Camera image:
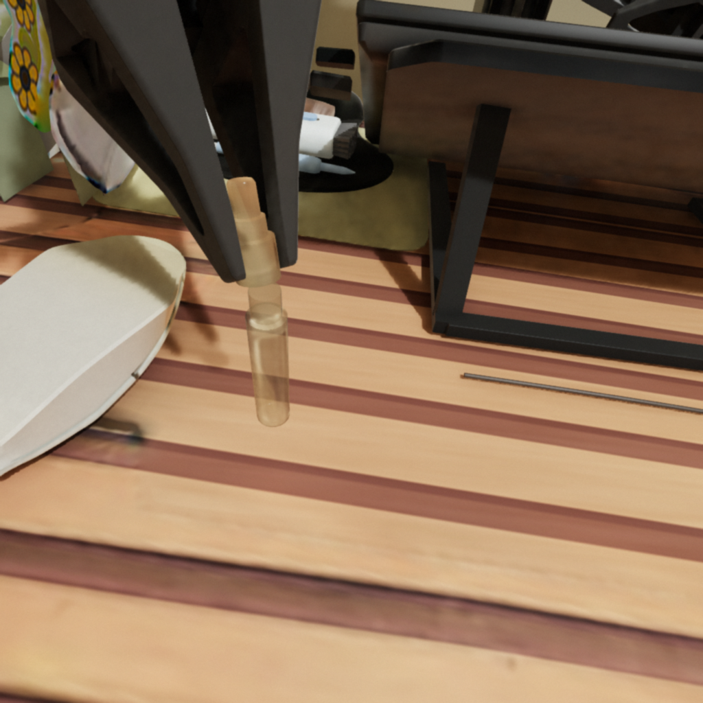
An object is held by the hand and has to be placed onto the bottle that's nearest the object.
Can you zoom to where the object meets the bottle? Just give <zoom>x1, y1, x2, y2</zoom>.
<zoom>190, 140, 370, 320</zoom>
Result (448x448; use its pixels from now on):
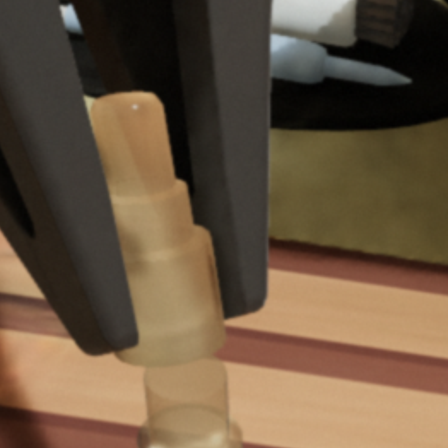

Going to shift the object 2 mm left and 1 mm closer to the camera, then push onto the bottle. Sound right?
No. That move goes the wrong way. Tilt the object's back end 6° right and 15° closer to the camera, pivoting on its lower end. Move the object 2 mm right and 1 mm closer to the camera. Then slide it straight on.
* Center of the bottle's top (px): (185, 374)
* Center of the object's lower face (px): (170, 343)
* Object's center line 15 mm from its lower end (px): (148, 224)
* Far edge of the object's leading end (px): (170, 321)
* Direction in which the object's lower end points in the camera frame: [0.05, 0.83, 0.55]
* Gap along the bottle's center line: 4 mm
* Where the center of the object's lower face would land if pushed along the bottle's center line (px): (172, 371)
